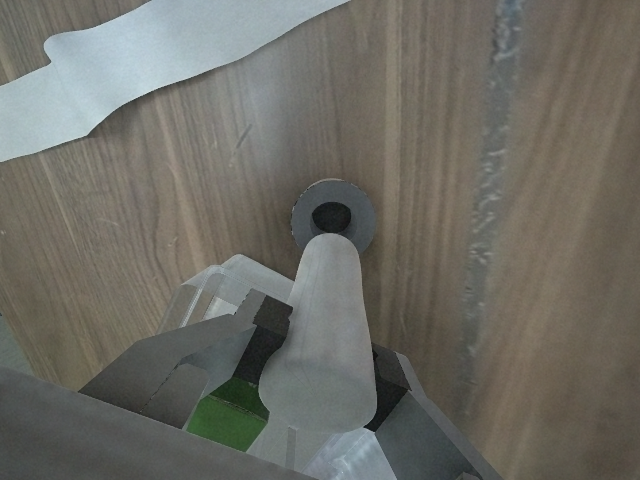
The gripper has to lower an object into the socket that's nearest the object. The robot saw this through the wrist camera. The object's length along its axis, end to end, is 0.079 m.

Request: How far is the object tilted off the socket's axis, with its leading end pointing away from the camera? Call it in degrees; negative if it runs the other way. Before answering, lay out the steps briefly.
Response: If it were straight, the object would be seen about 21° from end-on
It's seen about 28° from end-on
Its rear end leans 28 - 21 = 7° away from the camera, so its leading end points towards the camera
Final answer: -7

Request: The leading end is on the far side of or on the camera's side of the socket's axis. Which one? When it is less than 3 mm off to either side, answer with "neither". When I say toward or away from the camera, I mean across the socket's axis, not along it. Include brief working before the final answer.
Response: Leading end at (331,255), socket at (333,224)
Gap along the axis ≈ 27.8 mm
Pushed straight in, it lands at (330,241)
Its miss has a component of 16.6 px away from the camera
Scale that way ≈ 1.41 px/mm
Offset = 16.6 / 1.41 = 11.8 mm
Final answer: Far side

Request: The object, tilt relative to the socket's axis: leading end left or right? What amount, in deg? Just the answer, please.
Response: 6 degrees right

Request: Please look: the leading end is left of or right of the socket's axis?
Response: Left

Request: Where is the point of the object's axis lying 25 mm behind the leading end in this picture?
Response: (329,280)

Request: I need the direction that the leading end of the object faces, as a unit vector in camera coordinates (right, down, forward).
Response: [0.09, -0.41, 0.91]

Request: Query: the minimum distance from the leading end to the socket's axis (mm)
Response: 12.4

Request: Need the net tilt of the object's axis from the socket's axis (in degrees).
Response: 9
